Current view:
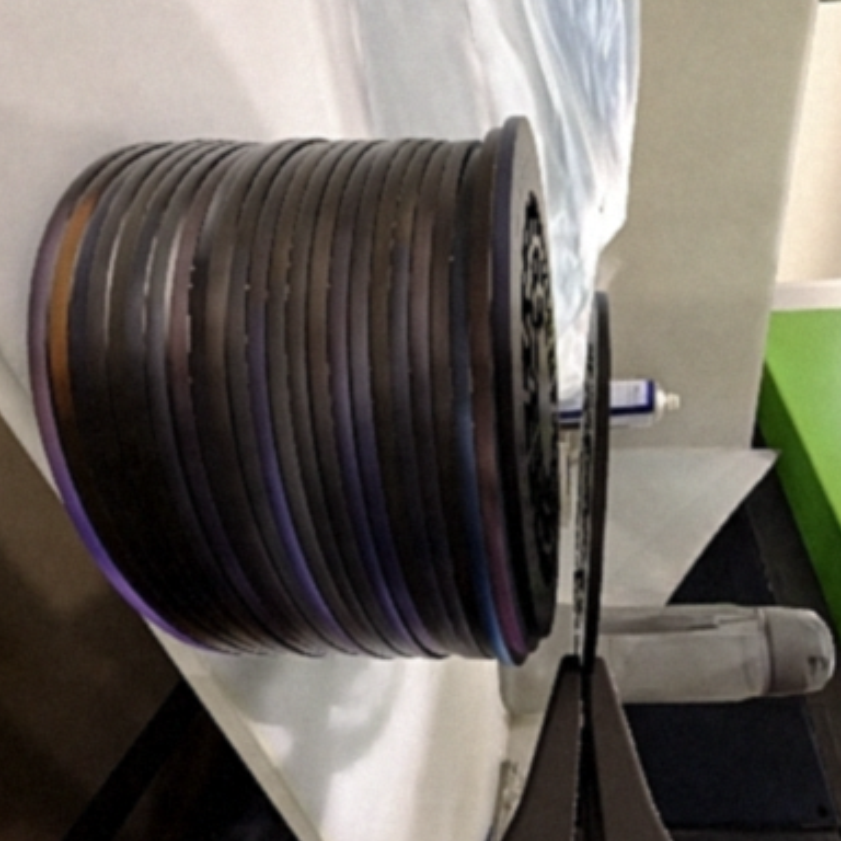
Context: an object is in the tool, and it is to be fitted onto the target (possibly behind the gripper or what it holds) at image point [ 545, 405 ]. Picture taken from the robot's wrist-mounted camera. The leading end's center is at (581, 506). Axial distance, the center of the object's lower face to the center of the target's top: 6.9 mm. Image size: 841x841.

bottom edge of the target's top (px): (552, 628)
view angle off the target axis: 85°
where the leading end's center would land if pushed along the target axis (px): (554, 507)
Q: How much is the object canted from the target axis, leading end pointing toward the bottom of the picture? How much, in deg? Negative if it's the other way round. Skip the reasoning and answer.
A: -4
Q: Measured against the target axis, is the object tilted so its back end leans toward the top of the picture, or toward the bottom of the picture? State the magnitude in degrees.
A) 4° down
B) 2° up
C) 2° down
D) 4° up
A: A
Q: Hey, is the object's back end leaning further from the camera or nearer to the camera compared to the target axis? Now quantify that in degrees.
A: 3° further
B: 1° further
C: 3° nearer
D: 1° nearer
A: A
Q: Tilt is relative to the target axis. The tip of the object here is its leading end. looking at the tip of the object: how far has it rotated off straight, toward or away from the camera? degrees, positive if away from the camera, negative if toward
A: -3°
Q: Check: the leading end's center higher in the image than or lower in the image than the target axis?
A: lower
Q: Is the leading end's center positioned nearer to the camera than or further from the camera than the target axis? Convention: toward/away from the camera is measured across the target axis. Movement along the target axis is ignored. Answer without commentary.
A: further
